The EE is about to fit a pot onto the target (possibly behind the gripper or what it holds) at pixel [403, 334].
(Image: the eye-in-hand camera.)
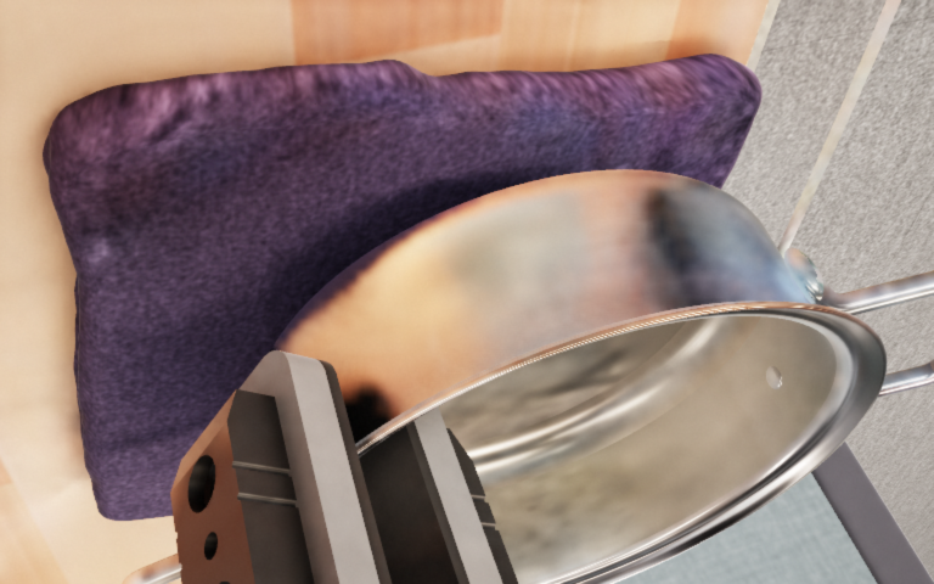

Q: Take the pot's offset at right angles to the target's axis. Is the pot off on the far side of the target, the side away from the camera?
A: No
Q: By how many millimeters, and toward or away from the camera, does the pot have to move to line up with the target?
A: 4 mm away from the camera.
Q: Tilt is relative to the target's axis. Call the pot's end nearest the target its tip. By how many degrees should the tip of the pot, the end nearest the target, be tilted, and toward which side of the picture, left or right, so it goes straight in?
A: 2.5° to the left
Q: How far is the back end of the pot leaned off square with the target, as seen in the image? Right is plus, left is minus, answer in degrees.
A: -2.5°
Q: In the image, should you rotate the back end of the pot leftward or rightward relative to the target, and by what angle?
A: Rightward, 2.5°
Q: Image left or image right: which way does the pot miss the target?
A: Image right
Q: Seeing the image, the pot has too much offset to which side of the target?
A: The right
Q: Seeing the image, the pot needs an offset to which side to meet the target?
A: The left
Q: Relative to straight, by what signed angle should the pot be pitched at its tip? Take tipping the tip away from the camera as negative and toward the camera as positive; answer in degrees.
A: -3.0°
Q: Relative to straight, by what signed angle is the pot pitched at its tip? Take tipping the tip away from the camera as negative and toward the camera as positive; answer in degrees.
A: +3.0°
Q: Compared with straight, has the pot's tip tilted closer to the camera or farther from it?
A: Closer to the camera.
